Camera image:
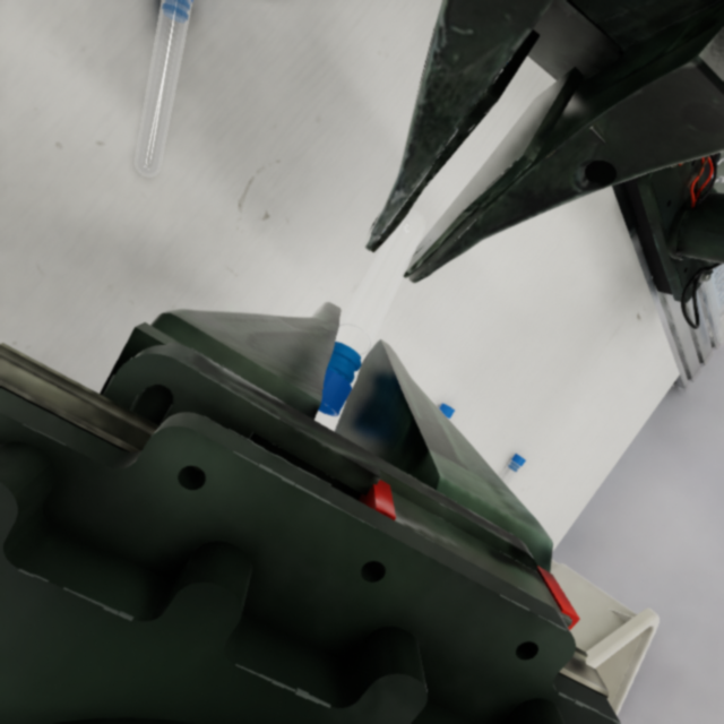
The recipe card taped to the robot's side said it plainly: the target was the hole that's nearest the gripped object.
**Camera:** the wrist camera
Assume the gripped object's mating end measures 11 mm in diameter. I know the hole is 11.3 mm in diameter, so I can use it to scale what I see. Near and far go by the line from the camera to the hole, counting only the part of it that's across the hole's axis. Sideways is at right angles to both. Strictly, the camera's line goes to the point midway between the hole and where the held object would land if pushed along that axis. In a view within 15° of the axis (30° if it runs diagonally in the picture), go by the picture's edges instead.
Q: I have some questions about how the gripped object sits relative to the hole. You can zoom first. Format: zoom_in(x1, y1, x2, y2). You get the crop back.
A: zoom_in(280, 250, 440, 410)
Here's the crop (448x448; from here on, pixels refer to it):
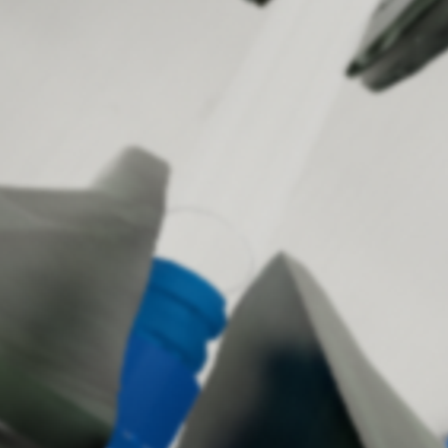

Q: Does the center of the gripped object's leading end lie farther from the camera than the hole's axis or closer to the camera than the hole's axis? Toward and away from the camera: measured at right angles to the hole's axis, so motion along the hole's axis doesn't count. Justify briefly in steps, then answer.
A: Leading end at (183, 283), hole at (199, 253)
Gap along the axis ≈ 12.1 mm
Pushed straight in, it lands at (223, 206)
Its miss has a component of 52.6 px closer to the camera
Scale that way ≈ 6.84 px/mm
Offset = 52.6 / 6.84 = 7.7 mm
=> Closer

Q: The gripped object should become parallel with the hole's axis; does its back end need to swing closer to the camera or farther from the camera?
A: Closer
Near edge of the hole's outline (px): (217, 219)
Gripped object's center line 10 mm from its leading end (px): (134, 372)
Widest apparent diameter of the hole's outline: 107 px
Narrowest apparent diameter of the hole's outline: 74 px
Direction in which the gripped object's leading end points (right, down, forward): [0.45, -0.84, 0.31]
